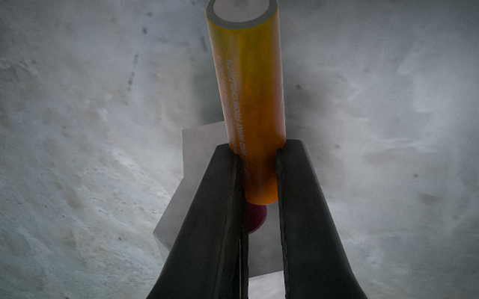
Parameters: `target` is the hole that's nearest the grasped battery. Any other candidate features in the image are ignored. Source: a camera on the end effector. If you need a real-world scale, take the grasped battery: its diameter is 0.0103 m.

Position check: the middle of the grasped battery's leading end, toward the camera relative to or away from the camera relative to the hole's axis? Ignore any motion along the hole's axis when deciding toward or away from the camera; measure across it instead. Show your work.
Leading end at (263, 188), hole at (238, 213)
Gap along the axis ≈ 12.0 mm
Pushed straight in, it lands at (267, 223)
Its miss has a component of 14.9 px toward the camera
Scale that way ≈ 3.65 px/mm
Offset = 14.9 / 3.65 = 4.1 mm
So: Toward

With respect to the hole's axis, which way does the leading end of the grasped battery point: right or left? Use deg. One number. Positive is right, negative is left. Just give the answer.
0

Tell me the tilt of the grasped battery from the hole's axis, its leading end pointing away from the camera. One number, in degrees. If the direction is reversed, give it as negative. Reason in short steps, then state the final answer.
Leading end at (263, 188)
30 mm back along its center line: (250, 79)
If it were straight, that would be at (247, 69)
The difference has a component of 9.3 px toward the camera
At about 3.84 px/mm, that's 9.3 / 3.84 = 2.4 mm
Its tail end leans asin(2.4 / 30) = 5° that way, so its leading end points away from the camera
So: 5
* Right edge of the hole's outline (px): (264, 209)
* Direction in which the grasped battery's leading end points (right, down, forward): [0.10, 0.63, 0.77]
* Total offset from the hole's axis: 7.2 mm
